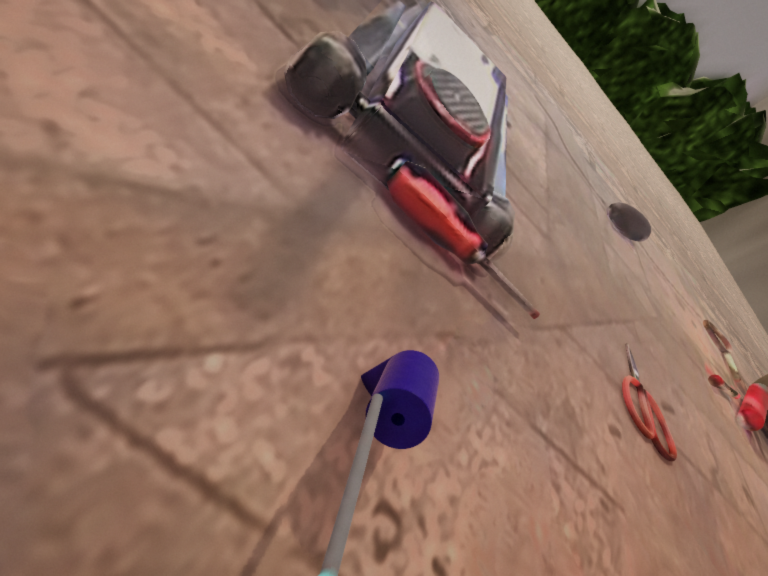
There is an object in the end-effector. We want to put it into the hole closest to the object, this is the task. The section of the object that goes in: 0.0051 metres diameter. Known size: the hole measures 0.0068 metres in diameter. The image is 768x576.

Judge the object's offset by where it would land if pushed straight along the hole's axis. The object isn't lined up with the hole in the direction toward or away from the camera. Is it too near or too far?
Too near
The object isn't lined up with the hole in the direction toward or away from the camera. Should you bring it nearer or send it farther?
Farther
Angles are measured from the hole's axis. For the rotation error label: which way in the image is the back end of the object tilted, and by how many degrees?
Right, 5°
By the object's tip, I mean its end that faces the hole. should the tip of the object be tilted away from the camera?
yes
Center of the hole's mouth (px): (397, 419)
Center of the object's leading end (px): (377, 398)
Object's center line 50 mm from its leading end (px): (357, 469)
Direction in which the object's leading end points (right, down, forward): [0.14, -0.31, 0.94]
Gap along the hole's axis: 2.8 mm
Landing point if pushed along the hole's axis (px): (378, 395)
